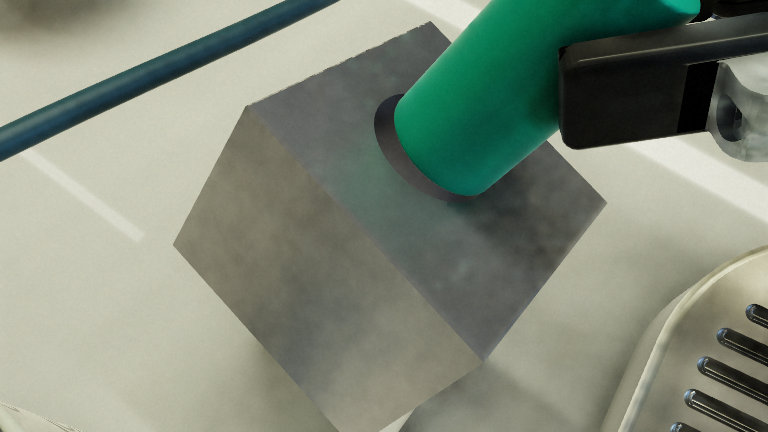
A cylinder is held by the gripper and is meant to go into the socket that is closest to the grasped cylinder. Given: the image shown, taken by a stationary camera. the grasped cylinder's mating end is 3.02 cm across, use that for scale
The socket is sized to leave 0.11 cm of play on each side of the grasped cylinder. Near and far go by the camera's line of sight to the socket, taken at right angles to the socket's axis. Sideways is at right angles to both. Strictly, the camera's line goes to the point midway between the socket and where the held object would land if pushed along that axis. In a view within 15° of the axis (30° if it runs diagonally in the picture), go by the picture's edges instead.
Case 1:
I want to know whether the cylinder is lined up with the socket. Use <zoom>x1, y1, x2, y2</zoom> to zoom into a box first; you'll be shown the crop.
<zoom>310, 0, 650, 340</zoom>
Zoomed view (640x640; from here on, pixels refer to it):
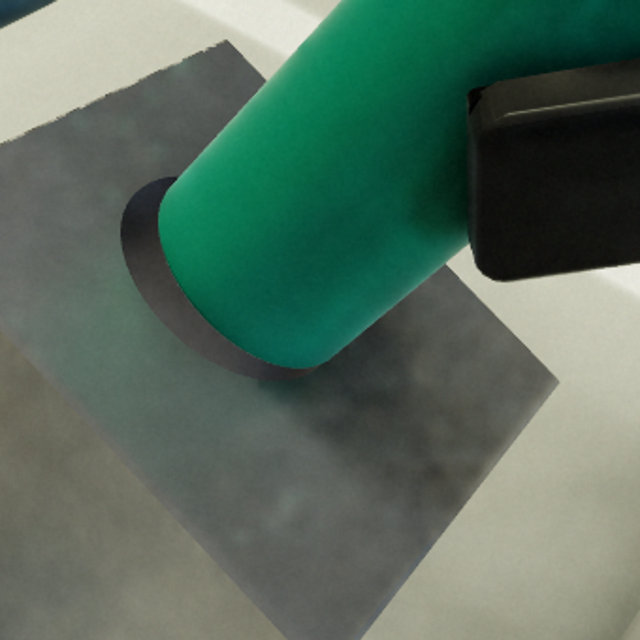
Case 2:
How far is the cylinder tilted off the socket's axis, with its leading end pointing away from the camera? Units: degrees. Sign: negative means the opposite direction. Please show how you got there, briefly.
If it were straight, the cylinder would be seen about 53° from end-on
It's seen about 56° from end-on
Its rear end leans 56 - 53 = 3° farther from the camera, so its leading end points closer to the camera
=> -3
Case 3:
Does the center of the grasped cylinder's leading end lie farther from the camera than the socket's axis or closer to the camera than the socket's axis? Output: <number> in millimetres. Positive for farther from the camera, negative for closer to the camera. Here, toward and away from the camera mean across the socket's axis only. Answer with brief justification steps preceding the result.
Leading end at x=251, y=271, socket at x=231, y=274
Gap along the axis ≈ 1.3 mm
Pushed straight in, it lands at x=246, y=277
Its miss has a component of 7.4 px farther from the camera
Scale that way ≈ 4.72 px/mm
Offset = 7.4 / 4.72 = 1.6 mm
=> 1.6
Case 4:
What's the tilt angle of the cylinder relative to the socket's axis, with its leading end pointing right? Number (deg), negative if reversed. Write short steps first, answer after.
Leading end at x=251, y=271
30 mm back along its center line: x=410, y=120
If it were straight, that would be at x=394, y=112
The difference has a component of 17.6 px right
At about 8.82 px/mm, that's 17.6 / 8.82 = 2.0 mm
Its rear end leans asin(2.0 / 30) = 4° that way, so its leading end points left
=> -4
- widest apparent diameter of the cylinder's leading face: 233 px
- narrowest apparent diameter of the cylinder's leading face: 130 px
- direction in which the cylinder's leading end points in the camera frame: [-0.55, 0.51, 0.67]
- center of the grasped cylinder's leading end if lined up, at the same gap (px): x=236, y=268
